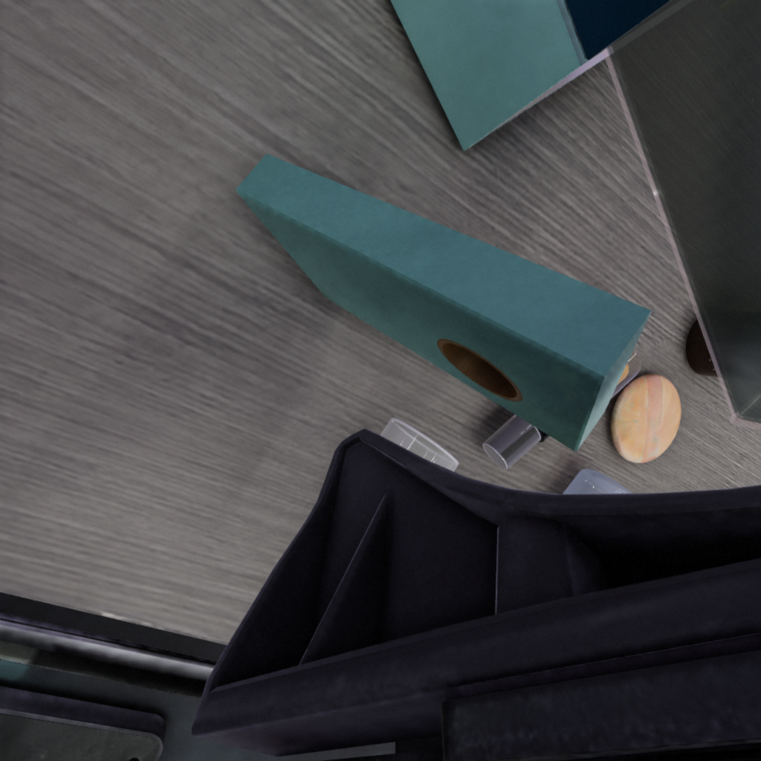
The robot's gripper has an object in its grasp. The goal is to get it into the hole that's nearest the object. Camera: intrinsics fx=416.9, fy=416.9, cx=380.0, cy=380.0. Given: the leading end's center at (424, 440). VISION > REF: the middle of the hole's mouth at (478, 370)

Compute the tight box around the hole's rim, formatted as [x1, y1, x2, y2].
[442, 343, 516, 397]
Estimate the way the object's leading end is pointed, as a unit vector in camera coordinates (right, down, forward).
[0.57, -0.80, 0.16]
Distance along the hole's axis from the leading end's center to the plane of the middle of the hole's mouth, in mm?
28.4 mm
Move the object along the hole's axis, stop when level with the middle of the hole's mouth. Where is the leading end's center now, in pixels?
(476, 371)
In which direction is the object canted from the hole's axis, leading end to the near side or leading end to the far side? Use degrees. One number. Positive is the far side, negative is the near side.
+3.7
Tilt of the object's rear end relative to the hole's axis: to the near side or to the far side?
near side
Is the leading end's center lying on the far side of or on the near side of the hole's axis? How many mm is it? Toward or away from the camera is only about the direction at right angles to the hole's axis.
1.7 mm to the far side
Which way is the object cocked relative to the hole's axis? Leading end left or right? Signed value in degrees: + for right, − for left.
-2.9
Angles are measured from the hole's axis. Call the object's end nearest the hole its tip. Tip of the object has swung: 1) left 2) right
1
